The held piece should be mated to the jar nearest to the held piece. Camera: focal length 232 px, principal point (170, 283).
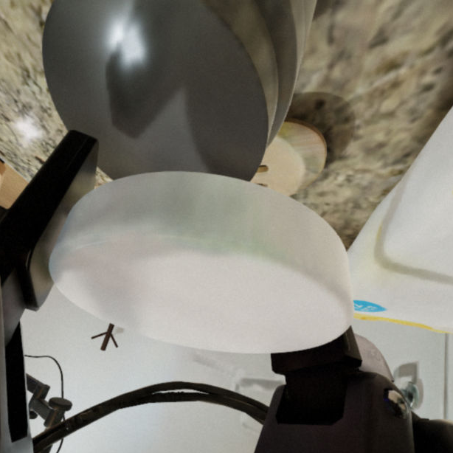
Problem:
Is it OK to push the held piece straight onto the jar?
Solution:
No. Tilt the held piece's back end 5° to the left and 11° further from the camera, pivoting on its leading end. Shift the held piece 22.9 mm to the left and 4.7 mm nearer to the camera. Then slide it straight on.
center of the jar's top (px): (152, 140)
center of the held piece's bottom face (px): (192, 279)
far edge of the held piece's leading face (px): (165, 312)
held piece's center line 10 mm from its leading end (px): (185, 315)
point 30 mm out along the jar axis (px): (109, 237)
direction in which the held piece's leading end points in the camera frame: [0.20, -0.88, 0.43]
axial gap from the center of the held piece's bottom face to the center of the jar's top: 30.9 mm
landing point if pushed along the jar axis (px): (223, 185)
